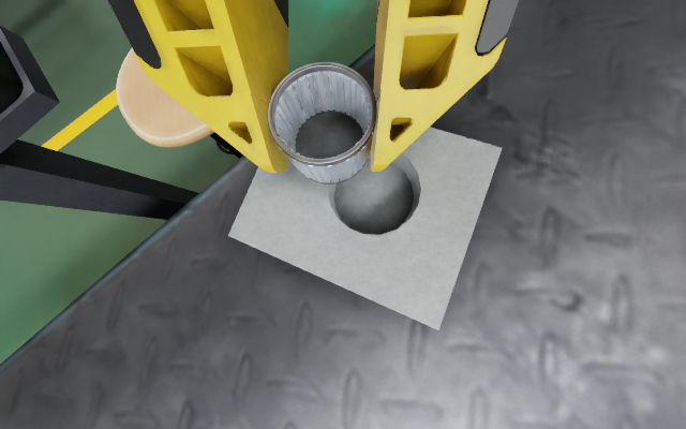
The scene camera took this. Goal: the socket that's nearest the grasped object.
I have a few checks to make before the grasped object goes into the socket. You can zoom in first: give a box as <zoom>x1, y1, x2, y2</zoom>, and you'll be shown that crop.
<zoom>230, 30, 510, 310</zoom>
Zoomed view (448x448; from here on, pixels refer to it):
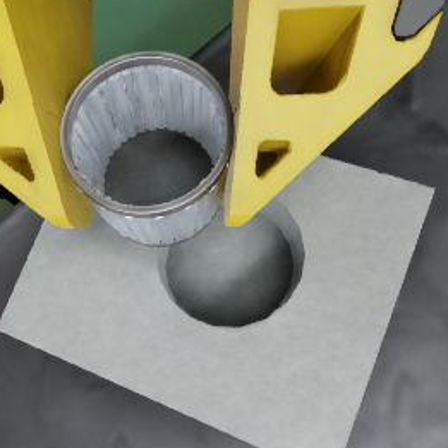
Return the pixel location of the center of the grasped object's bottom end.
(160, 185)
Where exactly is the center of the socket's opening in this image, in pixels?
(228, 254)
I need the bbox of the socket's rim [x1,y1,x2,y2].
[157, 184, 304, 327]
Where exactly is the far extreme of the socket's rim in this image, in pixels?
(211, 186)
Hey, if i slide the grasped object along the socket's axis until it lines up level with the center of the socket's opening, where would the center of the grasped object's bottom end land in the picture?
(163, 193)
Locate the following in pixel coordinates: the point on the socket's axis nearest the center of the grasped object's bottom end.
(228, 249)
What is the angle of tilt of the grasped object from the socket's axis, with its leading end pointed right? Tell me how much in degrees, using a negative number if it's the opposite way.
-4
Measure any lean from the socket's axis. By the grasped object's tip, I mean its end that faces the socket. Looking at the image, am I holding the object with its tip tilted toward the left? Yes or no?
Yes
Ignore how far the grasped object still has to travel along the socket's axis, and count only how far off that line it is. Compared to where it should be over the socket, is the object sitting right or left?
left
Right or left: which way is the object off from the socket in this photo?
It's off to the left.
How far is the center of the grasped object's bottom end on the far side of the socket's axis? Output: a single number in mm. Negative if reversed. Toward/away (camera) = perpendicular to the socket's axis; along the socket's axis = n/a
20
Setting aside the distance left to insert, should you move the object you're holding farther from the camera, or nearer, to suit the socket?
Nearer
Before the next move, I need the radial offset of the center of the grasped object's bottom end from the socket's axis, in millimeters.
23 mm
